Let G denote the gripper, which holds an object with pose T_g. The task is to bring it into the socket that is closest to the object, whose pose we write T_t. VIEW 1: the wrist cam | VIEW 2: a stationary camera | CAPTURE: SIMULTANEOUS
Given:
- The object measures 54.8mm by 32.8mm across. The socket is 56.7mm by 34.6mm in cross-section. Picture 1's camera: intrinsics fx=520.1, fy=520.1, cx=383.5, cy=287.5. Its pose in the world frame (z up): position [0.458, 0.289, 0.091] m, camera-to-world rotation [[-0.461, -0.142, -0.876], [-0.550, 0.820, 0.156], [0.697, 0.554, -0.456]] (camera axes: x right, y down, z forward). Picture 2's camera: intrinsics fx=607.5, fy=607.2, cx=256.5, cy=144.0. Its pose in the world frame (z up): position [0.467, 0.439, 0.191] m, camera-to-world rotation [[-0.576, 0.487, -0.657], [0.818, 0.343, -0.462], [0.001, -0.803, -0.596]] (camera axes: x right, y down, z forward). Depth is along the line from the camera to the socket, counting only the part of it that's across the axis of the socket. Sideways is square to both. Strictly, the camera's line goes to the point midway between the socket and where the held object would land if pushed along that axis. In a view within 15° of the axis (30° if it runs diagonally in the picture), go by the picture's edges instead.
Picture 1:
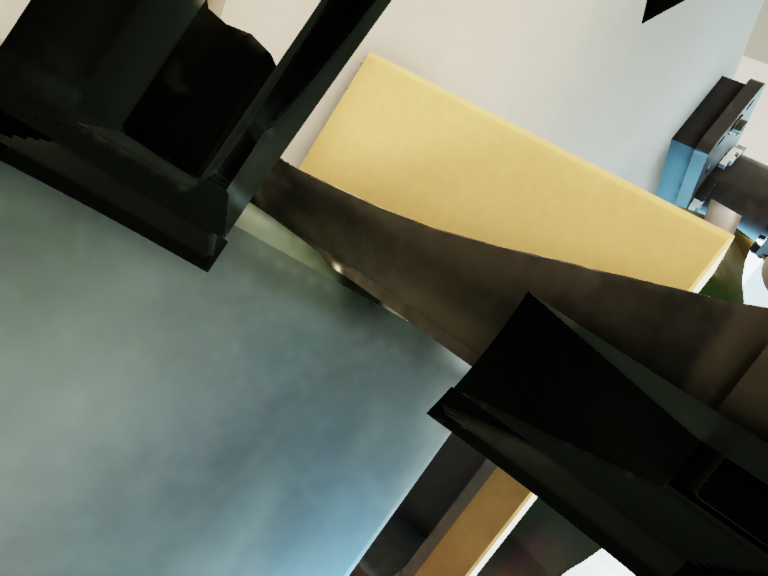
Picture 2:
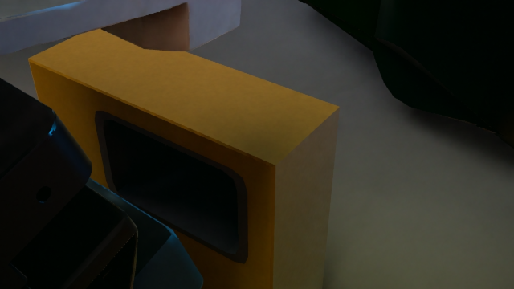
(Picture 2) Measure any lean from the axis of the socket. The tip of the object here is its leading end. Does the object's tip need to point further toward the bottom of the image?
Yes
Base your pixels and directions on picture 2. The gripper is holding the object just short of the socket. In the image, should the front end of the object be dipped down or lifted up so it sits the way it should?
down
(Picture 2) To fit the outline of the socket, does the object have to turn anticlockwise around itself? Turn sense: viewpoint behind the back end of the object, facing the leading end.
No
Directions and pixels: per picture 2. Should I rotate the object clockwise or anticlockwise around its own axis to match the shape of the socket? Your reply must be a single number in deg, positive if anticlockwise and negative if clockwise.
-2.5
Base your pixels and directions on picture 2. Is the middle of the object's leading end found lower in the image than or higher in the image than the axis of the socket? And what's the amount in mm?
1.1 mm lower
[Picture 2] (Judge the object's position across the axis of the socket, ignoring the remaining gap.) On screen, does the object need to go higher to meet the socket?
Yes
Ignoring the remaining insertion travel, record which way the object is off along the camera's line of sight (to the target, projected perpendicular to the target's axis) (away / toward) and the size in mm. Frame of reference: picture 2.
Toward, 1.7 mm
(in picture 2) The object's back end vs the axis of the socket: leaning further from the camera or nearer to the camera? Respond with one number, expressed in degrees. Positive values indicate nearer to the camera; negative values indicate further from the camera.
-17.0
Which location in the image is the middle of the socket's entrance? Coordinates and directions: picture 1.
(401, 425)
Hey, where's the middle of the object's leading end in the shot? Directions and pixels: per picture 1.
(354, 445)
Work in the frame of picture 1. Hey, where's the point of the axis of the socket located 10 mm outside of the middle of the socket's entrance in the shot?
(378, 430)
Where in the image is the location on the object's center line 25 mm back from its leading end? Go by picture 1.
(239, 417)
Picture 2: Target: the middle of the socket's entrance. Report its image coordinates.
(168, 186)
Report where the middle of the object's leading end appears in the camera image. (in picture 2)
(134, 217)
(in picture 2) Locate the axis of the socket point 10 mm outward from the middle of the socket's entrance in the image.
(147, 202)
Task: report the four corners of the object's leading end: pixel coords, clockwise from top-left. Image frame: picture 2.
(61, 156), (177, 228), (209, 280), (101, 209)
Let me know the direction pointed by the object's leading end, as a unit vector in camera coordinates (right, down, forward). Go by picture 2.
[0.60, -0.69, 0.40]
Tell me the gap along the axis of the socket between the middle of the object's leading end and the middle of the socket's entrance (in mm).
17.8
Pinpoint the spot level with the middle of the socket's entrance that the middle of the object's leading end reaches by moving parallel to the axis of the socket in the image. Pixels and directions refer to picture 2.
(172, 186)
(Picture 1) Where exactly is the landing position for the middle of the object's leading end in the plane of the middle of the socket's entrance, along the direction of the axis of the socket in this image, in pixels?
(398, 434)
